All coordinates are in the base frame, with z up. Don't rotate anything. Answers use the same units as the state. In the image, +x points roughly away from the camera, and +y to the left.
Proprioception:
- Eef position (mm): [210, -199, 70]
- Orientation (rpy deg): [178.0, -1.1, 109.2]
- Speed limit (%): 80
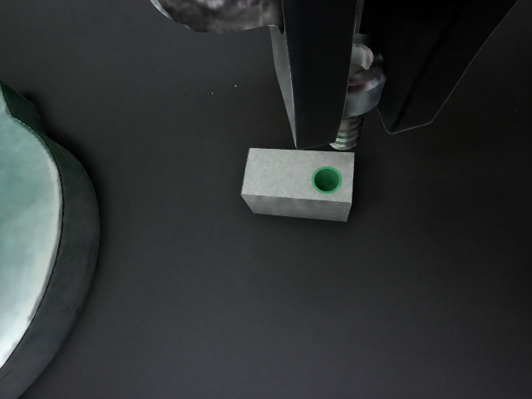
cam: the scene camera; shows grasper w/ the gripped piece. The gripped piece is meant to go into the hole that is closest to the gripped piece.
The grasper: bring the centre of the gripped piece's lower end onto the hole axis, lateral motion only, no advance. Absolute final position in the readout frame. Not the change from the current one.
[212, -195, 70]

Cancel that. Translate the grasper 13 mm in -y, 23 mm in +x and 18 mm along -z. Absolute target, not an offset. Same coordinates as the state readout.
[233, -212, 52]
